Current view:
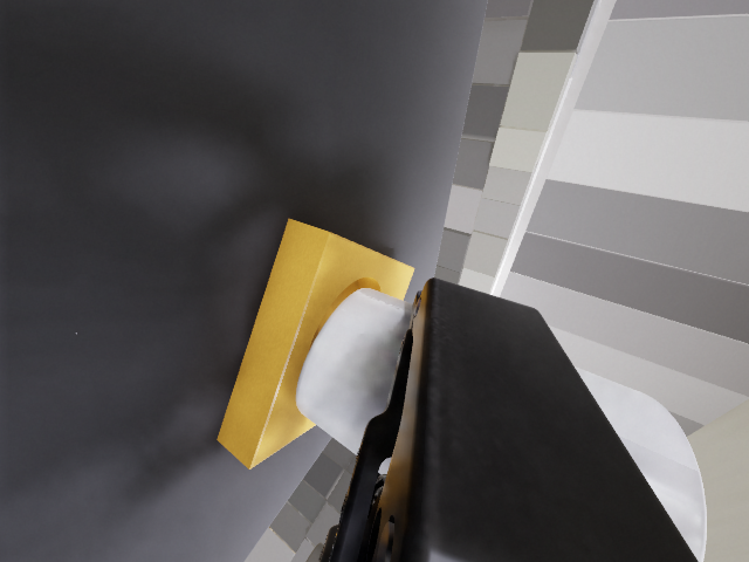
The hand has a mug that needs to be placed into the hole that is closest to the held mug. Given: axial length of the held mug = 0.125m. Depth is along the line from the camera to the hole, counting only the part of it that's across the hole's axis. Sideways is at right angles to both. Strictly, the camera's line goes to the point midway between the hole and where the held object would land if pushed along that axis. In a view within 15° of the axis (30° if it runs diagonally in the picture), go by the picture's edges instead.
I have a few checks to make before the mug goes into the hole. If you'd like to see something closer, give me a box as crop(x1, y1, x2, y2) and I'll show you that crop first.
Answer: crop(130, 220, 420, 510)
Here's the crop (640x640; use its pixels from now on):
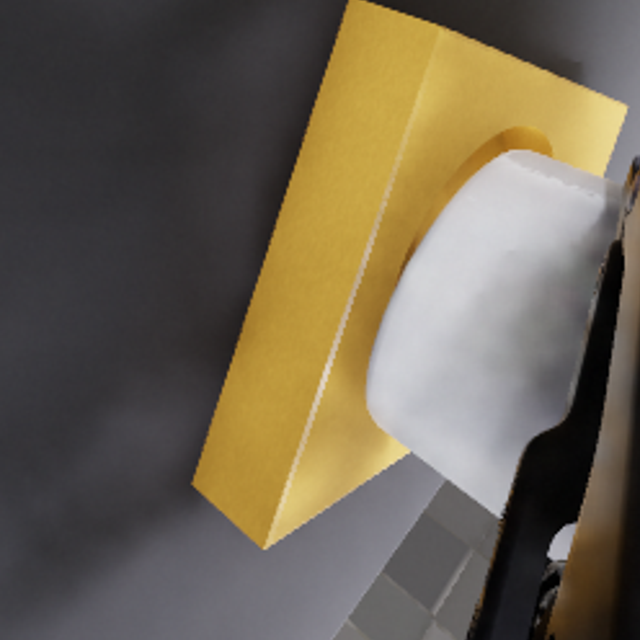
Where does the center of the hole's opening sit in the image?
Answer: [485, 251]
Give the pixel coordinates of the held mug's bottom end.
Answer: [460, 278]
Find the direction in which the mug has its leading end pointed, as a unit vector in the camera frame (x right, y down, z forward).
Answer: [-0.88, -0.38, 0.29]
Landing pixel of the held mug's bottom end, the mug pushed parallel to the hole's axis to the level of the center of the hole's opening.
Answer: [440, 267]
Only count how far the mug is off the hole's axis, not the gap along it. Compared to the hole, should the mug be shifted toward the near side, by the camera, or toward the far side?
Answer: Toward the far side, 19 mm.
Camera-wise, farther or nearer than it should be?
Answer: Nearer
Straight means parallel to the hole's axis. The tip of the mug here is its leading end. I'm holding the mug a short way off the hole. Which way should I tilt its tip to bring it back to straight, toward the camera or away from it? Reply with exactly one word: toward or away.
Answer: away
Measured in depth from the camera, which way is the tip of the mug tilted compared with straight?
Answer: Toward the camera
